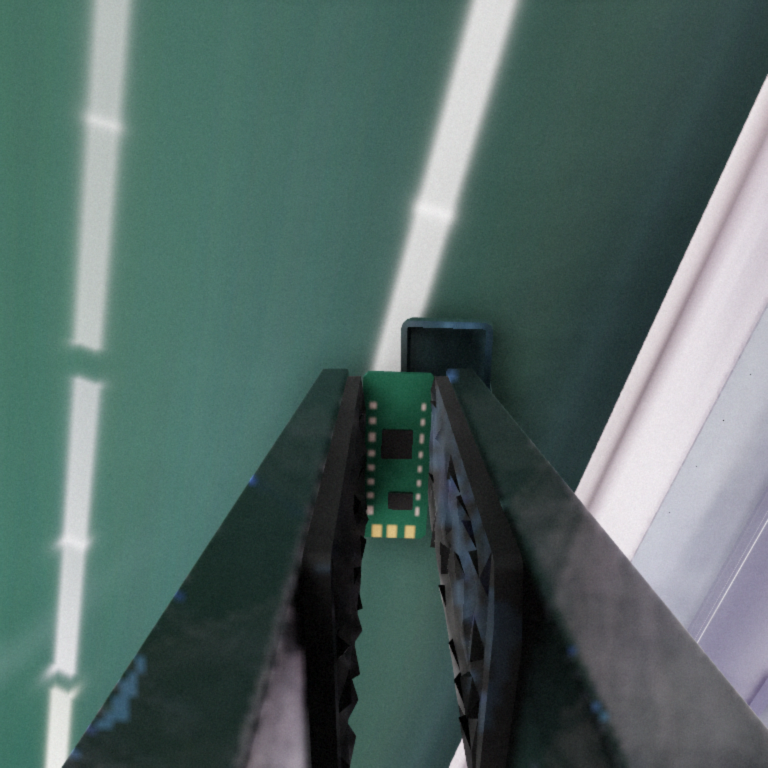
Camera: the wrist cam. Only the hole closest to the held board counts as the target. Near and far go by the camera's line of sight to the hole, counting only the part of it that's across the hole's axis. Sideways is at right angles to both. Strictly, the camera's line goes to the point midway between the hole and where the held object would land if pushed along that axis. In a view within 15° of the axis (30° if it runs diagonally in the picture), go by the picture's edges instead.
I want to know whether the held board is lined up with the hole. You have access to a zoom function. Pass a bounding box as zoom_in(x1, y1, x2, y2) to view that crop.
zoom_in(210, 280, 600, 670)
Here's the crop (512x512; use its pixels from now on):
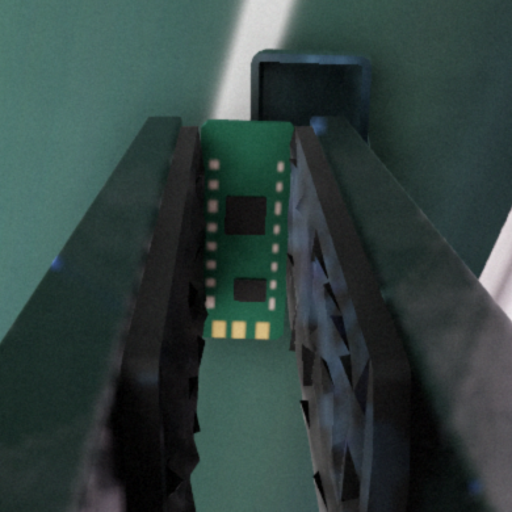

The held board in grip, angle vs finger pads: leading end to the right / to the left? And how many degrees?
0°

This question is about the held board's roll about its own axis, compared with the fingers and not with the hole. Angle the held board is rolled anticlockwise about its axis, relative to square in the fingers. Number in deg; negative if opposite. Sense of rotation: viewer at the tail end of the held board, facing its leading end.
-2

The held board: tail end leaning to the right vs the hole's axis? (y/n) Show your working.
Leading end at (244, 232)
10 mm back along its center line: (245, 273)
If it were straight, that would be at (225, 270)
The difference has a component of 20.5 px to the right
At about 9.33 px/mm, that's 20.5 / 9.33 = 2.2 mm
Its tail end leans asin(2.2 / 10) = 13° that way, so its leading end points to the left
Answer: Yes

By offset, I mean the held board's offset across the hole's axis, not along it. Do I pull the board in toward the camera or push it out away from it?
Pull it in toward the camera, 6.1 mm.

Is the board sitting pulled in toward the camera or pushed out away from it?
Pushed out away from the camera, 6.1 mm.

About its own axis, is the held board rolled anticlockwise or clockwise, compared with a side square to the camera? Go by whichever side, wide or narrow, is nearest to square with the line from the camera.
Clockwise
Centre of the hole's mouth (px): (306, 179)
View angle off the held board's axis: 26°
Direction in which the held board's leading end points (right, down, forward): [0.00, -0.30, 0.95]
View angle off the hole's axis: 20°
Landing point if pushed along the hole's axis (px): (257, 204)
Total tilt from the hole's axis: 13°
